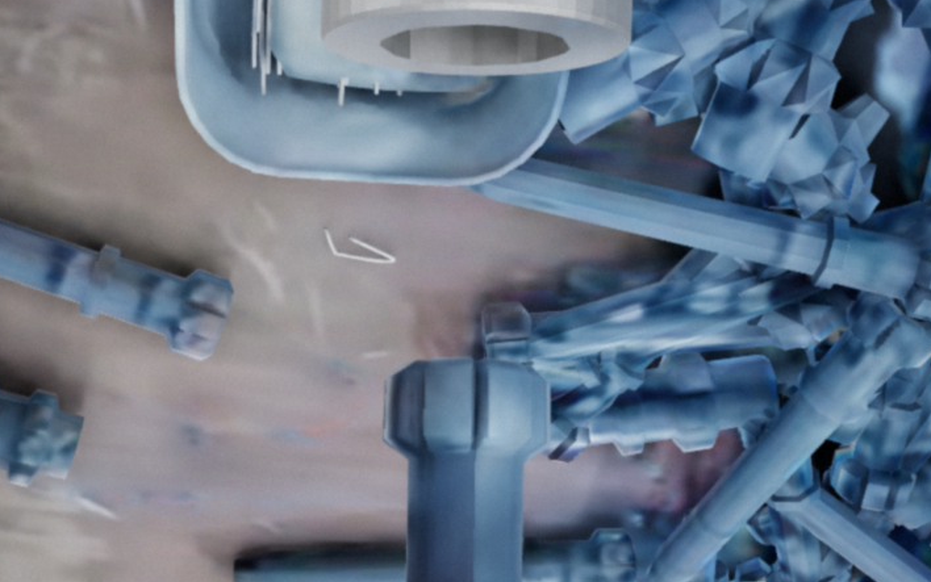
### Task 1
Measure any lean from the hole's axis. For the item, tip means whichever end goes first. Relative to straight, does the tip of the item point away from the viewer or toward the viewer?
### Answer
away
